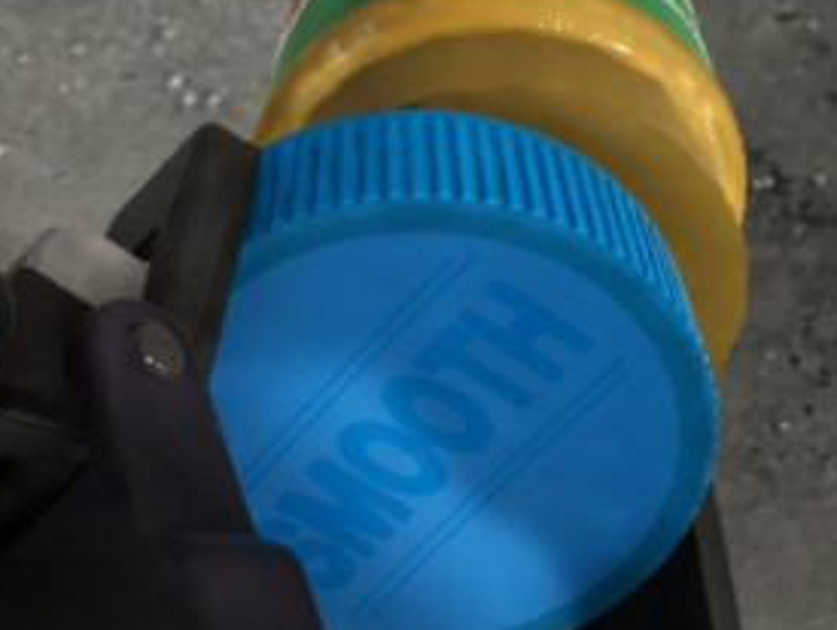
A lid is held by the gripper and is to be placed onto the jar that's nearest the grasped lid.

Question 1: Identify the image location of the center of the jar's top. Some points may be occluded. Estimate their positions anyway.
(500, 300)

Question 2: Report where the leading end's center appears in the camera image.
(413, 350)

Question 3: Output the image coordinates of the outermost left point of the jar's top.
(251, 302)

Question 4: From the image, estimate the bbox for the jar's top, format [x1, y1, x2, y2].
[256, 87, 749, 479]

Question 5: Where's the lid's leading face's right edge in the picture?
(684, 340)

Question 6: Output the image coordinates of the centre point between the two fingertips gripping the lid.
(426, 313)

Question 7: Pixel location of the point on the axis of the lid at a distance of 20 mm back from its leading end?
(417, 453)

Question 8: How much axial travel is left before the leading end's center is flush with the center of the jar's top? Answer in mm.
7.2 mm

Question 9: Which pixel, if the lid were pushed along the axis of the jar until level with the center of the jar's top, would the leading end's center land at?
(414, 315)

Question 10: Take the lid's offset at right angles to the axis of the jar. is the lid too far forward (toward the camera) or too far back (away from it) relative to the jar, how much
too far back, 2.3 mm

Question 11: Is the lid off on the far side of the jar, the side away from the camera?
Yes

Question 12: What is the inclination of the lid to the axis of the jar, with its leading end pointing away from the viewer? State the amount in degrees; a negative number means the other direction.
3
